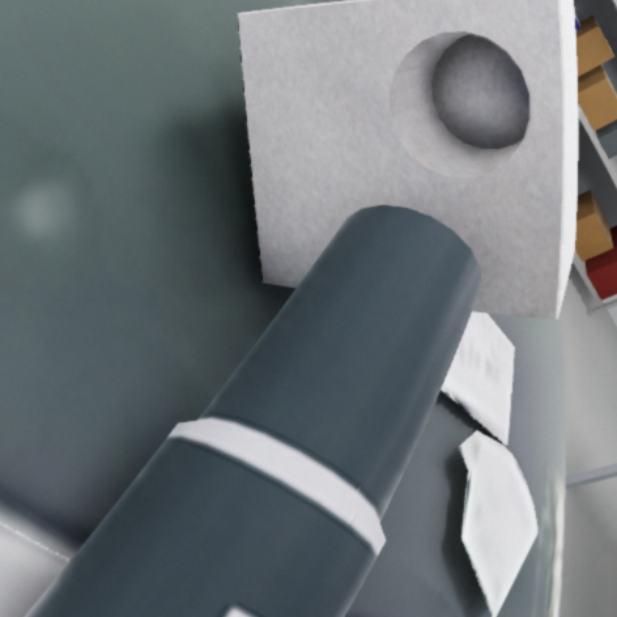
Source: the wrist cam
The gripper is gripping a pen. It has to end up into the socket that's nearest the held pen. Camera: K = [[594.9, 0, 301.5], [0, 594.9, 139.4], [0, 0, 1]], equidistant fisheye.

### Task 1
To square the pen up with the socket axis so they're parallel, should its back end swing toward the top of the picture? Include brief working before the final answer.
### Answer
Leading end at (407,265)
30 mm back along its center line: (293,464)
If it were straight, that would be at (286,387)
The difference has a component of 93.1 px toward the bottom of the picture
At about 7.96 px/mm, that's 93.1 / 7.96 = 11.7 mm
Its back end leans asin(11.7 / 30) = 23° that way, so its leading end points toward the top of the picture
So: Yes
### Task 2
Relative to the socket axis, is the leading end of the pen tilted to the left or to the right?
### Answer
Right
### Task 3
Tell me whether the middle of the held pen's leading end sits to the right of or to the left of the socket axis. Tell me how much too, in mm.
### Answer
1.6 mm right
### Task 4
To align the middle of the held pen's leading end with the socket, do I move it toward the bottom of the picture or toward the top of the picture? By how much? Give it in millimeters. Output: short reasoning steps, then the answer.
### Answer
Leading end at (407,265), socket at (457,105)
Gap along the axis ≈ 26.5 mm
Pushed straight in, it lands at (460,207)
Its miss has a component of 101.6 px toward the bottom of the picture
Scale that way ≈ 5.94 px/mm
Offset = 101.6 / 5.94 = 17.1 mm
So: 17.1 mm up
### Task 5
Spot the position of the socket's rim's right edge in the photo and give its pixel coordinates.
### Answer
(530,112)
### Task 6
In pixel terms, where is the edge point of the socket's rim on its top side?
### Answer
(459,31)
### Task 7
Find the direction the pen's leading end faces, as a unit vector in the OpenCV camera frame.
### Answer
[0.48, -0.54, 0.69]
